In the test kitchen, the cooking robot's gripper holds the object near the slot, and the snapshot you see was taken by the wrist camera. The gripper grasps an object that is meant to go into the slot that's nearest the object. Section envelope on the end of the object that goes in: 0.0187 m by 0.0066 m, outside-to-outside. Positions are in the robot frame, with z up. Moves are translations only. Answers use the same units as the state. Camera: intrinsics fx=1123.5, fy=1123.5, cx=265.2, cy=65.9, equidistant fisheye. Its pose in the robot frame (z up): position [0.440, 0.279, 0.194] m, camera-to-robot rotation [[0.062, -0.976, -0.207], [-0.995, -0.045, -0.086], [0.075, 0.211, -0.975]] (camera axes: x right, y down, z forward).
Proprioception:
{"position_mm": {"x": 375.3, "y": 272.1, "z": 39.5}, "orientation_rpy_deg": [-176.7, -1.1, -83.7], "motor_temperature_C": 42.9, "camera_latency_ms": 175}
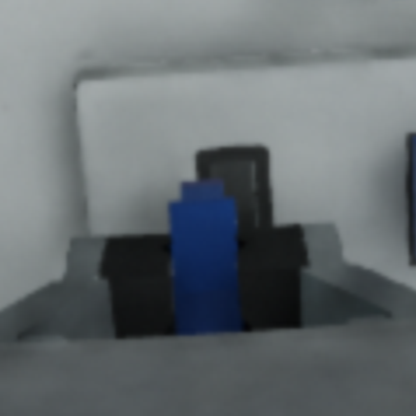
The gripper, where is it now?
{"x": 375.3, "y": 272.1, "z": 39.5}
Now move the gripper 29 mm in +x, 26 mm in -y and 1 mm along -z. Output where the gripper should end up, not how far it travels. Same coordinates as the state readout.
{"x": 404.3, "y": 246.1, "z": 38.5}
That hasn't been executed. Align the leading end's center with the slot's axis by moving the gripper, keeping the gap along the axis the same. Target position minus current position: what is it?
{"x": -0.7, "y": -5.3, "z": 0.0}
